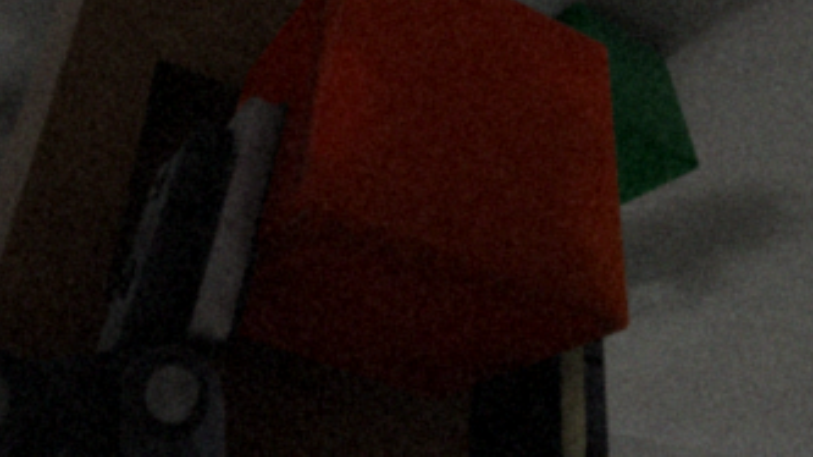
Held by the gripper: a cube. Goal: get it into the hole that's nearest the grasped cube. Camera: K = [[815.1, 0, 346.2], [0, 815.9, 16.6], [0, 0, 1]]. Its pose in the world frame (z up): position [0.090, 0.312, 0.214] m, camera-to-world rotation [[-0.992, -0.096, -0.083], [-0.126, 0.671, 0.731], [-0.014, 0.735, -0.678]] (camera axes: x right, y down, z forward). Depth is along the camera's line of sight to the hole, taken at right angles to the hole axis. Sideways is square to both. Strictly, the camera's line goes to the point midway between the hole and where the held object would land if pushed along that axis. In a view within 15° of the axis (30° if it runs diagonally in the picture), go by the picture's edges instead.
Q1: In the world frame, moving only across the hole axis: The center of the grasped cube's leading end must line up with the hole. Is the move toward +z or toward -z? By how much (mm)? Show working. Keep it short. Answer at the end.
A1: Move toward the bottom of the picture ≈ -12.6 mm, along [-0.67, 0.33, 0.66]
Move away from the viewer ≈ 0.2 mm, along [-0.59, 0.30, -0.75]
z: -12.6 × 0.66 + 0.2 × -0.75 = -8.5 mm
So: 8.5 mm -z
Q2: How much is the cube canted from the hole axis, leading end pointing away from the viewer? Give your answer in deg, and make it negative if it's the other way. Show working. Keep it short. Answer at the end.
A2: If it were straight, the cube would be seen about 42° from end-on
It's seen about 34° from end-on
Its rear end leans 42 - 34 = 8° toward the viewer, so its leading end points away from the viewer
So: 8
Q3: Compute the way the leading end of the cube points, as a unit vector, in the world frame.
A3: [0.35, 0.93, -0.08]
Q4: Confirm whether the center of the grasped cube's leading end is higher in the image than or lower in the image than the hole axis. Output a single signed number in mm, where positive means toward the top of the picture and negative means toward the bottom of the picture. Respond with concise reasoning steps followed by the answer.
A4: Leading end at [334, 226], hole at [255, 206]
Gap along the axis ≈ 15.4 mm
Pushed straight in, it lands at [292, 257]
Its miss has a component of 63.5 px toward the bottom of the picture
Scale that way ≈ 5.03 px/mm
Offset = 63.5 / 5.03 = 12.6 mm
So: -12.6
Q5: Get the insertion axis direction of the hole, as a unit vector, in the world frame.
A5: [0.45, 0.89, 0.00]
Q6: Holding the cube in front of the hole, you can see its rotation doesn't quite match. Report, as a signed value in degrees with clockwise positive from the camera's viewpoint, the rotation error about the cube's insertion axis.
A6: +6 degrees
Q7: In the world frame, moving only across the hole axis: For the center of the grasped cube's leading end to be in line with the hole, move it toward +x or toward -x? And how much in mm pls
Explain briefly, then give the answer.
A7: Move toward the bottom of the picture ≈ -12.6 mm, along [-0.67, 0.33, 0.66]
Move away from the viewer ≈ 0.2 mm, along [-0.59, 0.30, -0.75]
x: -12.6 × -0.67 + 0.2 × -0.59 = 8.3 mm
So: 8.3 mm +x
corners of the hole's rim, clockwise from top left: [157, 56], [362, 138], [362, 369], [103, 302]
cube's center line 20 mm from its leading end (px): [387, 185]
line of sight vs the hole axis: 39°
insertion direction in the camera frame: [-0.56, 0.56, 0.62]
